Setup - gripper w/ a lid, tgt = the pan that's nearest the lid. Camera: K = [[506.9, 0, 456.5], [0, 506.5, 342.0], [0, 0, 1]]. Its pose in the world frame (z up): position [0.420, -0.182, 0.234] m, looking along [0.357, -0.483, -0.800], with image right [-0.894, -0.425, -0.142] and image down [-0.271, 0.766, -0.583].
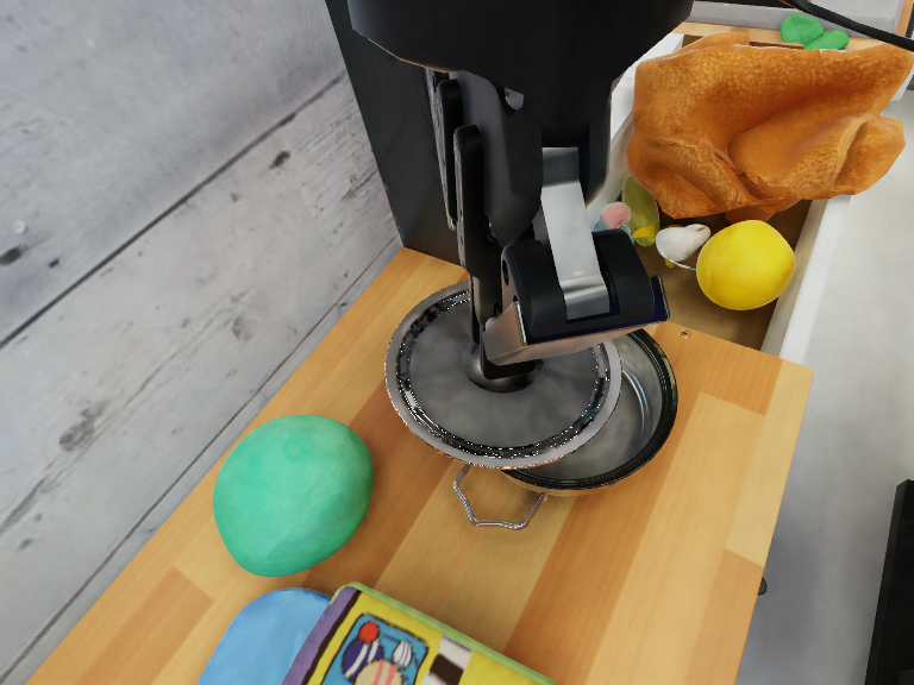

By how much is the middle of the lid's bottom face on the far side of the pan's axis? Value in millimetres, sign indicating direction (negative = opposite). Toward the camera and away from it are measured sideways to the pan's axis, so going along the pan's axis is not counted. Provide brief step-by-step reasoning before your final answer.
Leading end at (501, 364), pan at (561, 382)
Gap along the axis ≈ 19.5 mm
Pushed straight on, it lands at (504, 387)
Its miss has a component of 2.7 px closer to the camera
Scale that way ≈ 1.86 px/mm
Offset = 2.7 / 1.86 = 1.5 mm
Answer: -1.5

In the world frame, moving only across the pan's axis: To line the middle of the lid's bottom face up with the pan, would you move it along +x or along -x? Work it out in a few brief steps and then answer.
Move right ≈ 26.1 mm, along [-0.92, -0.38, 0.00]
Move farther from the camera ≈ 1.4 mm, along [0.38, -0.92, 0.00]
x: 26.1 × -0.92 + 1.4 × 0.38 = -23.5 mm
Answer: -x

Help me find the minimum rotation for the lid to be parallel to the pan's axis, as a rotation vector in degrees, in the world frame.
[-5, 5, 0]

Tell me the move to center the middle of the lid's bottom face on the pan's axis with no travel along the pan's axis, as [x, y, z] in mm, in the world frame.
[-23.5, -11.4, 0.0]

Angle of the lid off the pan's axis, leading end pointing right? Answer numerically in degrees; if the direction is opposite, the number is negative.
-6

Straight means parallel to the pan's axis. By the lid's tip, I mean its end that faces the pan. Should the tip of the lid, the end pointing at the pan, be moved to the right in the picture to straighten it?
Yes

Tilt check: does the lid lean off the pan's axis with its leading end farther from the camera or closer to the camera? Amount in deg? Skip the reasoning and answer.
Closer, 3°
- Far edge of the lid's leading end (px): (501, 291)
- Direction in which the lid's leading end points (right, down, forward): [0.03, 0.62, 0.78]
